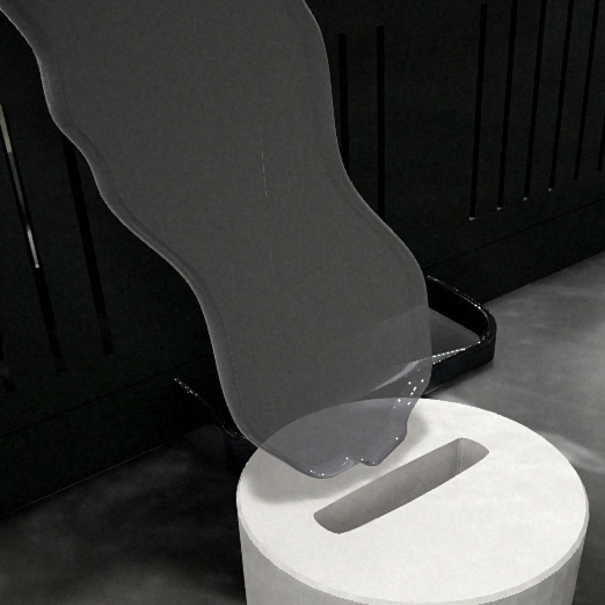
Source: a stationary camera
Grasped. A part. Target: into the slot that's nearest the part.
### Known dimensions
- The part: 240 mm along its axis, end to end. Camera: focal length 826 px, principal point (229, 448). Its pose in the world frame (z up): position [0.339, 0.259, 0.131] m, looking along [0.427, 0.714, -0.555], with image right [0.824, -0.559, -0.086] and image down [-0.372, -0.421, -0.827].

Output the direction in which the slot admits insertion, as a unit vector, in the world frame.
[0.00, 0.00, -1.00]
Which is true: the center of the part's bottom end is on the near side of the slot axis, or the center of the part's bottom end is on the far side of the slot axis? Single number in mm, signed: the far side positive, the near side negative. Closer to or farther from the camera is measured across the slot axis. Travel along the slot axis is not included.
+3.6
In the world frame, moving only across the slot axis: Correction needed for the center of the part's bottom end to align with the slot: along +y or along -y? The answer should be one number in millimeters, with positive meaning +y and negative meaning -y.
-4.3
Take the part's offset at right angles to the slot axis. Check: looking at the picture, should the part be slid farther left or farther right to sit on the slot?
Farther right
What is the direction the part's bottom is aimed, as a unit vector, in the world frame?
[0.39, -0.06, -0.92]
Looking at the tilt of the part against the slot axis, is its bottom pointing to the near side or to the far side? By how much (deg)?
far side, 14.3°
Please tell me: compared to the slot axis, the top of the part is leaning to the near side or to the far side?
near side
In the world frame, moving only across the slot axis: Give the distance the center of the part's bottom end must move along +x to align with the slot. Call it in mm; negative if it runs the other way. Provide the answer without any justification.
-0.8
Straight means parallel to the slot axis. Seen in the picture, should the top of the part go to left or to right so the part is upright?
right
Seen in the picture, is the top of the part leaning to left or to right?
left
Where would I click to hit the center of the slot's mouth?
(405, 483)
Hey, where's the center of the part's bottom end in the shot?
(386, 451)
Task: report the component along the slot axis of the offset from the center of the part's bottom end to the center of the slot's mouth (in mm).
2.1 mm
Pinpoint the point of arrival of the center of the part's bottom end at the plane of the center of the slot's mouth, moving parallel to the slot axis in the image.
(386, 465)
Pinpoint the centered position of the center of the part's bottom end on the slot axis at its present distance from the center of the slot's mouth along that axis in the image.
(406, 469)
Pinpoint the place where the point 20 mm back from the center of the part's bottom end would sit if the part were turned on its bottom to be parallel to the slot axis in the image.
(389, 303)
